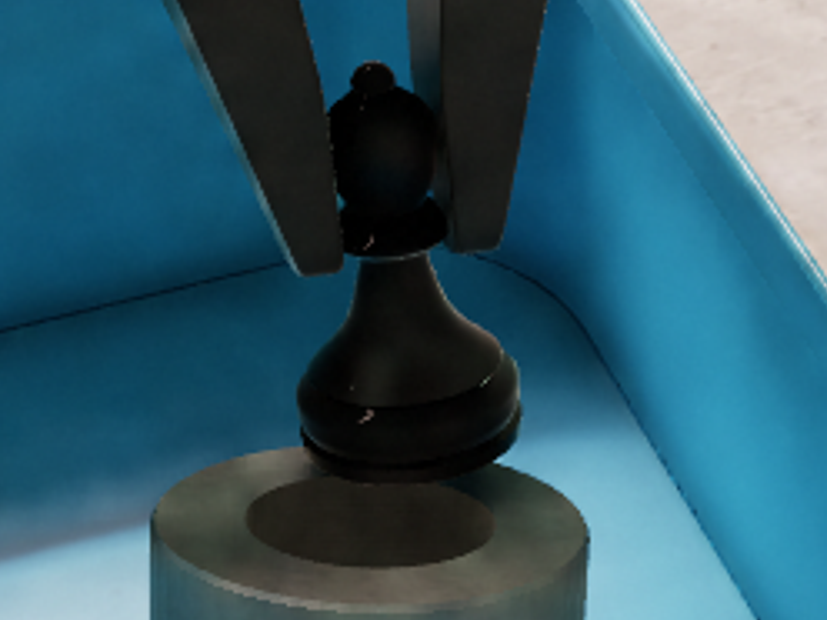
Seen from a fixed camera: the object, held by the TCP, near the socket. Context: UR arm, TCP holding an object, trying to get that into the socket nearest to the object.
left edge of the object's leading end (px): (302, 447)
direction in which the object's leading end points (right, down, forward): [0.10, 0.86, 0.50]
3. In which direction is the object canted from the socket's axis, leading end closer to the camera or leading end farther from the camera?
farther
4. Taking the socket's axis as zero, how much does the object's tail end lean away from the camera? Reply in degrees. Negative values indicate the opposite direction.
-6
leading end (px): (413, 438)
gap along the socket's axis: 2.3 mm
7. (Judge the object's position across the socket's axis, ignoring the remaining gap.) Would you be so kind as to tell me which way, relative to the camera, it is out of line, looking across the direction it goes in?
Away from the camera
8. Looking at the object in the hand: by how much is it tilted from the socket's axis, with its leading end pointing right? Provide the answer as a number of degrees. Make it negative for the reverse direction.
+8
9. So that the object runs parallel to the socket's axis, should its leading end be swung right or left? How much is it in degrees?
left, 8°
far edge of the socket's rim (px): (372, 474)
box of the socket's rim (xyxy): [244, 474, 495, 568]
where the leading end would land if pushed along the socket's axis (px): (412, 462)
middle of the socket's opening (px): (370, 520)
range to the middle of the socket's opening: 30.9 cm
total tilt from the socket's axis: 10°
